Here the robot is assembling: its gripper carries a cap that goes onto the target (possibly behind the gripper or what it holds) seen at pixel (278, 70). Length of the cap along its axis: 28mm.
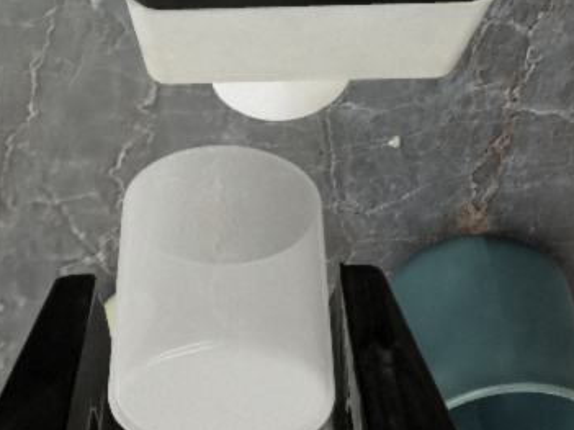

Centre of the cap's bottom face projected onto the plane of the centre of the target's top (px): x=223, y=69
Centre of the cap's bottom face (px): x=222, y=209
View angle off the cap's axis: 52.3°
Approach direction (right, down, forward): [0.00, -0.62, 0.79]
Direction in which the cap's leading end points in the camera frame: [0.00, -0.72, 0.69]

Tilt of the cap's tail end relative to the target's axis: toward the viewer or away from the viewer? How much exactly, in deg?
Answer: Away, 7.9°
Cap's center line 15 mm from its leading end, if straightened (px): x=221, y=299
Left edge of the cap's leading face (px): x=123, y=211

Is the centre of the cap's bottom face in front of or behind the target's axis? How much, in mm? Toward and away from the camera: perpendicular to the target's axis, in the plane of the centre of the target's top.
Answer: In front, 0.6 mm
